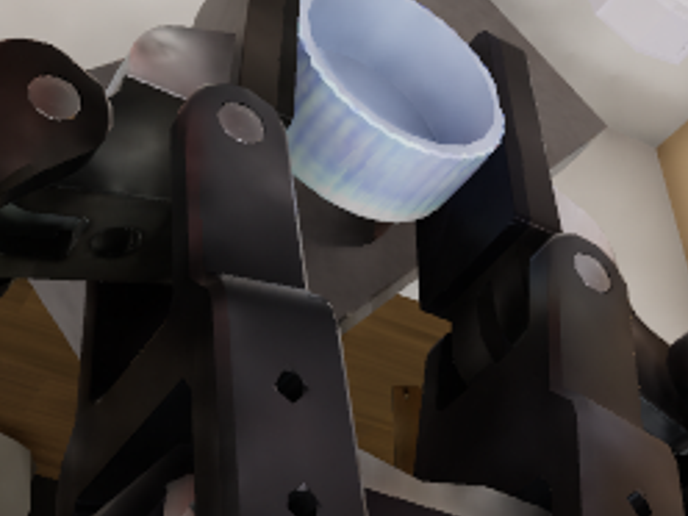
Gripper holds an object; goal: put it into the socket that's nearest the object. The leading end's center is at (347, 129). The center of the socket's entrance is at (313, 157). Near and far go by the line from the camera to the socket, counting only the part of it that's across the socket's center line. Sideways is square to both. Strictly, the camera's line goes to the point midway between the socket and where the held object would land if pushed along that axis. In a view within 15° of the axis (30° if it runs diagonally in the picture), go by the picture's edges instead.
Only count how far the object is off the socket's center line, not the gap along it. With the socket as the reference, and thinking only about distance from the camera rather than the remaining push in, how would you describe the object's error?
Closer to the camera than the target

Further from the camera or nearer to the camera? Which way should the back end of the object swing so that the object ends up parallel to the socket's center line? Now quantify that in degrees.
6° nearer

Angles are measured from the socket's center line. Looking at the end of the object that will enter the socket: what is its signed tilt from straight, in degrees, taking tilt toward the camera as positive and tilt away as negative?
6°

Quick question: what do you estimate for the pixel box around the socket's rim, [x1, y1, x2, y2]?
[221, 77, 400, 247]

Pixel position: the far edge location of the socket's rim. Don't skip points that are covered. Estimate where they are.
(354, 107)

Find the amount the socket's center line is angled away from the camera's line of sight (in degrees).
47

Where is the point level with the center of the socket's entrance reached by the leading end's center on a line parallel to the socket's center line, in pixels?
(264, 232)

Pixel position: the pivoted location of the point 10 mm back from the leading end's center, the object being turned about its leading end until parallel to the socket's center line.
(384, 84)

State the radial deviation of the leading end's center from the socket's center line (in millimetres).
19.7
